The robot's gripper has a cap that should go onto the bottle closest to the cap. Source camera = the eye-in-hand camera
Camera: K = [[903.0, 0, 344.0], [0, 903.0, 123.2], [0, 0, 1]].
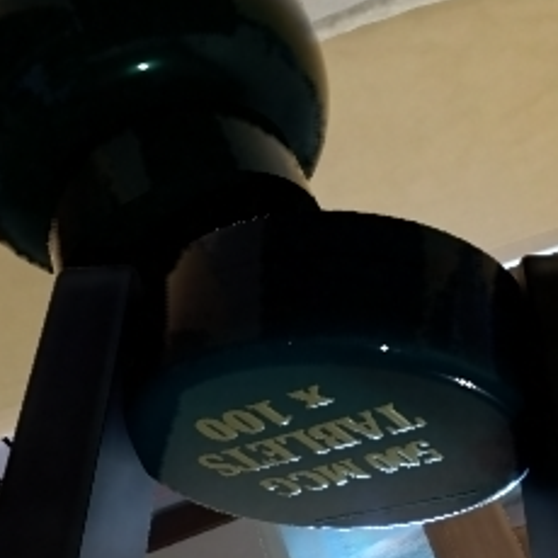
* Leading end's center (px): (336, 325)
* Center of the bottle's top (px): (199, 266)
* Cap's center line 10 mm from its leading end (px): (332, 415)
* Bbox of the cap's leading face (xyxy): [144, 206, 529, 412]
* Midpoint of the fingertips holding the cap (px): (330, 305)
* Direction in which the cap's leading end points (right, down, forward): [0.02, -0.72, 0.69]
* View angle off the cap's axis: 59 degrees
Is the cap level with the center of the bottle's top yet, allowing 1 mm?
No
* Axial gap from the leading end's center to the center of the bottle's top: 1.41 cm
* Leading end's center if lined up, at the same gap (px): (236, 372)
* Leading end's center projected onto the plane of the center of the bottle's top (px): (290, 225)
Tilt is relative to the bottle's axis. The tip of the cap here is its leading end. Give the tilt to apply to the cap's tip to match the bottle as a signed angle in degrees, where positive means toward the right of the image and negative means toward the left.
-23°
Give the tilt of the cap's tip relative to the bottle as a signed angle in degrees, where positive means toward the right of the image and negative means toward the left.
+23°
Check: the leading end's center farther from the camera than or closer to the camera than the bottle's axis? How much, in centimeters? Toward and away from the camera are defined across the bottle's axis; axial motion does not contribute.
Closer, 0.06 cm
